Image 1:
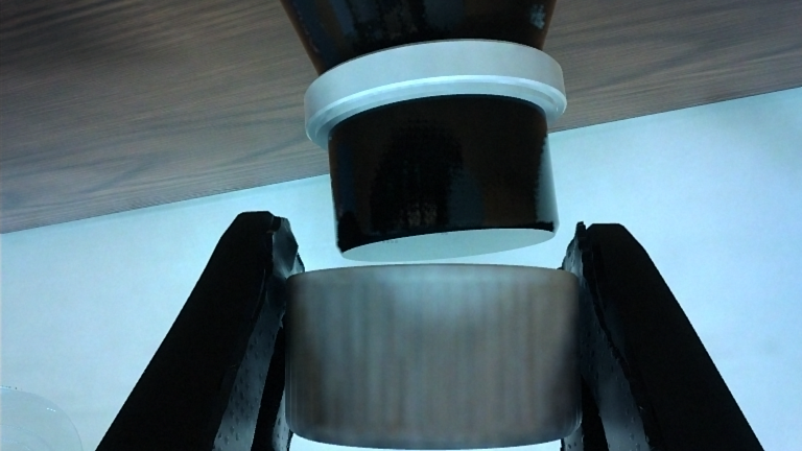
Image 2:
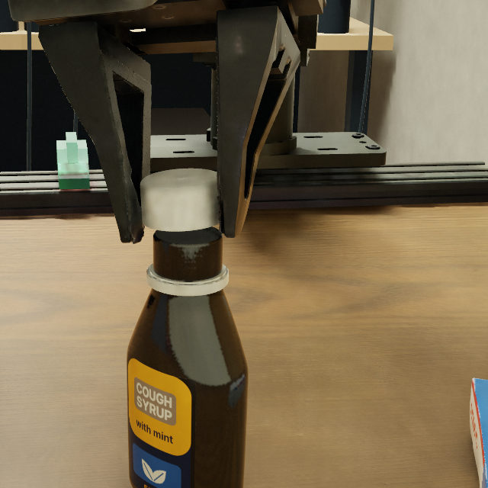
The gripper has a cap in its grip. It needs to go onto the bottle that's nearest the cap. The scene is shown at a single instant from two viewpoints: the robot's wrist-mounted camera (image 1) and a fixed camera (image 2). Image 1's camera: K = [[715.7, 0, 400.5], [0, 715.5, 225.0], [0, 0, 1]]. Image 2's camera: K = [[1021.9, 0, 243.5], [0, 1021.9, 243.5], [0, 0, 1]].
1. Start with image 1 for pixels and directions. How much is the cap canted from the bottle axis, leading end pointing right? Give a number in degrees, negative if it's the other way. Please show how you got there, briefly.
Leading end at [430, 279]
10 mm back along its center line: [431, 375]
If it were straight, that would be at [439, 375]
The difference has a component of 7.9 px left
At about 9.65 px/mm, that's 7.9 / 9.65 = 0.8 mm
Its back end leans asin(0.8 / 10) = 5° that way, so its leading end points right
Answer: 5

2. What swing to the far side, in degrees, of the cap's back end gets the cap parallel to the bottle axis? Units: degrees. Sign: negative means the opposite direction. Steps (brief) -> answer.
If it were straight, the cap would be seen about 85° from end-on
It's seen about 85° from end-on
Its back end leans 85 - 85 = 0°
Answer: 0

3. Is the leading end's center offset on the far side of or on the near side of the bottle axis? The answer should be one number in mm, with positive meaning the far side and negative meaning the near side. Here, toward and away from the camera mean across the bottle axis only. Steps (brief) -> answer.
Image 1: leading end at [430, 279], bottle at [447, 247]
Image 2: leading end at [184, 219], bottle at [188, 233]
Let g be the gap along the axis, d the offset away from image 1's camera, and s the offset to the right in image 1
s ≈ -2.2 mm
In image 1 it looks 3.2 mm out along the axis: 0.99 g + 0.12 d = 3.2
In image 2 it looks 5.1 mm out along the axis: 0.95 g - 0.31 d - 0.05 s = 5.1
Solving: g = 3.8 mm, d = -4.5 mm
Answer: -4.5

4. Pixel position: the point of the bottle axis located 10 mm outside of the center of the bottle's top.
[456, 336]

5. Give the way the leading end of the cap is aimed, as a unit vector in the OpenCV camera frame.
[-0.01, -0.99, 0.17]

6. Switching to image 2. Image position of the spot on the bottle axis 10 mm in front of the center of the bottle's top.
[188, 206]

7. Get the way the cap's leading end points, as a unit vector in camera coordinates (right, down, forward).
[0.05, 0.95, 0.31]

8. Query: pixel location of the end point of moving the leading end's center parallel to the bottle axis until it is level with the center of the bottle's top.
[184, 229]

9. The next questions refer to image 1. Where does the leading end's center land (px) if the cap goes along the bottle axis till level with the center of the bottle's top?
[427, 244]

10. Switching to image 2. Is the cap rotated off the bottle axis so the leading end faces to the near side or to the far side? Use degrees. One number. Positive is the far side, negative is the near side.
-2

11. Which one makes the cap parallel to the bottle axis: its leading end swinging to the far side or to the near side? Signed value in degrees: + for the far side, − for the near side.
2
